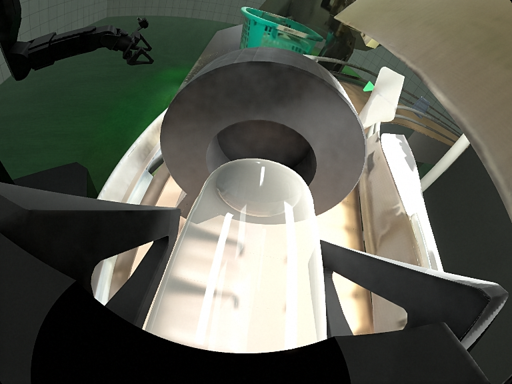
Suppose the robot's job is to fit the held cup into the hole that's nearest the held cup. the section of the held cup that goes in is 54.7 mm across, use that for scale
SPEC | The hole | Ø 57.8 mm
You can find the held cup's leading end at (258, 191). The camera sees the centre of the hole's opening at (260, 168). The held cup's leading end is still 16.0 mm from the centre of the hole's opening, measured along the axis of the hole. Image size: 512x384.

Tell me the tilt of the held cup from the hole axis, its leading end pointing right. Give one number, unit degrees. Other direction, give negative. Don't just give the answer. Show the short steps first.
Leading end at (258, 191)
50 mm back along its center line: (242, 300)
If it were straight, that would be at (244, 299)
The difference has a component of 2.2 px left
At about 2.8 px/mm, that's 2.2 / 2.8 = 0.8 mm
Its rear end leans asin(0.8 / 50) = 1° that way, so its leading end points right
Answer: 1
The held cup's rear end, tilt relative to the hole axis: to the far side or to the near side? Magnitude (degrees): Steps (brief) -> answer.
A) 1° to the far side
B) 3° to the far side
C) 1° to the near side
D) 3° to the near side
If it were straight, the held cup would be seen about 50° from end-on
It's seen about 53° from end-on
Its rear end leans 53 - 50 = 3° to the far side, so its leading end points to the near side
Answer: B
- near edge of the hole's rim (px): (266, 120)
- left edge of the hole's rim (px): (205, 161)
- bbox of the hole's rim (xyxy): [205, 119, 316, 202]
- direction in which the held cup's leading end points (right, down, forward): [0.12, -0.79, 0.60]
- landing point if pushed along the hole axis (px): (261, 168)
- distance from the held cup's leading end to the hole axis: 0.5 mm
